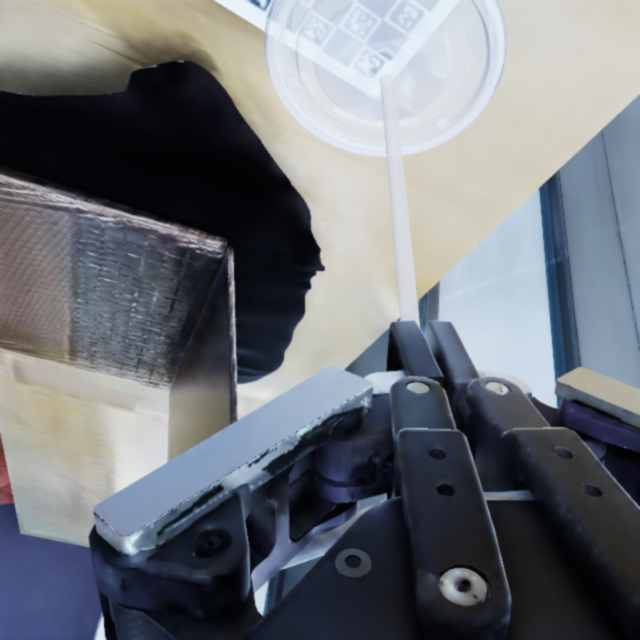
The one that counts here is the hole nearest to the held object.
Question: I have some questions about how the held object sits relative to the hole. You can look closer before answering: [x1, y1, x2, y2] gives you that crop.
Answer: [330, 30, 440, 140]
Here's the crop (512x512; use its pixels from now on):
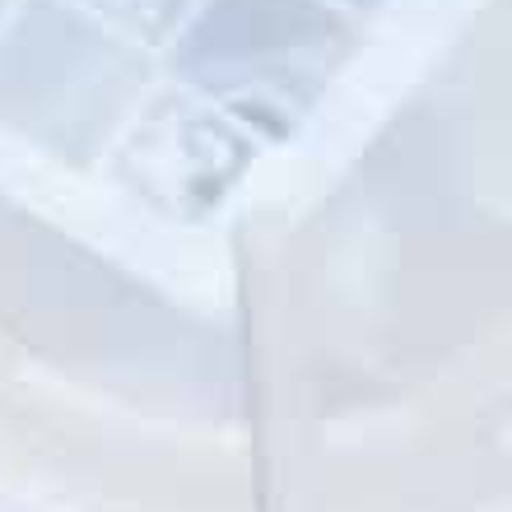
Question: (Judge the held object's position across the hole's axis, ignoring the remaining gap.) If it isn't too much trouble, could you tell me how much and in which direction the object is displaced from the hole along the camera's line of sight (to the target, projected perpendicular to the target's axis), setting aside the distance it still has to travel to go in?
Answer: 2 mm away from the camera
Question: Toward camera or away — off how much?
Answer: 2 mm away from the camera.
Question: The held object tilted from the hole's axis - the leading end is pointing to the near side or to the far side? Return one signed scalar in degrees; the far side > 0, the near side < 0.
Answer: 0
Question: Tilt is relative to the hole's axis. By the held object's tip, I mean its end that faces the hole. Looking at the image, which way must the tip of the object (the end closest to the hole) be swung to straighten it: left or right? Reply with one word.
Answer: right
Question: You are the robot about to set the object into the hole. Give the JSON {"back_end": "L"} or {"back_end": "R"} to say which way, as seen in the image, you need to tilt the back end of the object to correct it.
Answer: {"back_end": "L"}
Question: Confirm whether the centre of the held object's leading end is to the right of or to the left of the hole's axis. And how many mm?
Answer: Right, 4 mm
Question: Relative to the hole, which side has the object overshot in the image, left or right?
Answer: Right
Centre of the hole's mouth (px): (226, 175)
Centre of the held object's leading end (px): (266, 230)
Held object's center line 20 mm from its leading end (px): (279, 372)
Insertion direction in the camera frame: [0.13, -0.84, 0.53]
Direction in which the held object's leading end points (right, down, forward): [0.00, -0.84, 0.54]
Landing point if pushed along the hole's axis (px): (269, 202)
